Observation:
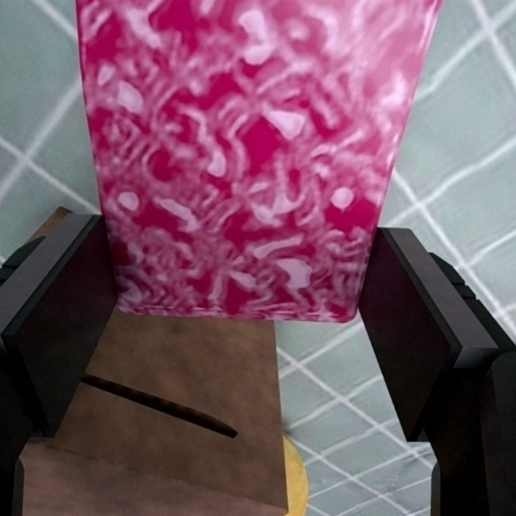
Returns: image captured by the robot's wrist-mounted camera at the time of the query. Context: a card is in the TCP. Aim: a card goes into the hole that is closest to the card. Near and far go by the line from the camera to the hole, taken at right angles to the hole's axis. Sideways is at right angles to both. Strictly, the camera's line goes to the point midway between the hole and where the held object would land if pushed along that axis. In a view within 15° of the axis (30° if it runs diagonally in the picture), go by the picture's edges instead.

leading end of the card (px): [238, 319]
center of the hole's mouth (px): [145, 397]
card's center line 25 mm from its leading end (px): [245, 228]
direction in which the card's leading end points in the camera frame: [-0.10, 0.84, 0.53]
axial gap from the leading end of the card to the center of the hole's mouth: 40 mm
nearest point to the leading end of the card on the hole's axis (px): [212, 308]
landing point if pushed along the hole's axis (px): [167, 405]

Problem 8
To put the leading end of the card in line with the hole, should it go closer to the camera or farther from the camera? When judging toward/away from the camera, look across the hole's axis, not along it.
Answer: closer

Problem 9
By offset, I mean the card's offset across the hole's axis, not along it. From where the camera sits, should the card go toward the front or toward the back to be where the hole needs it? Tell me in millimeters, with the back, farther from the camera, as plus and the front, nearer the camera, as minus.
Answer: -3 mm

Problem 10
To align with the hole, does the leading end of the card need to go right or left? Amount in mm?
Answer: 6 mm left

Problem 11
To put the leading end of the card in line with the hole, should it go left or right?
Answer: left
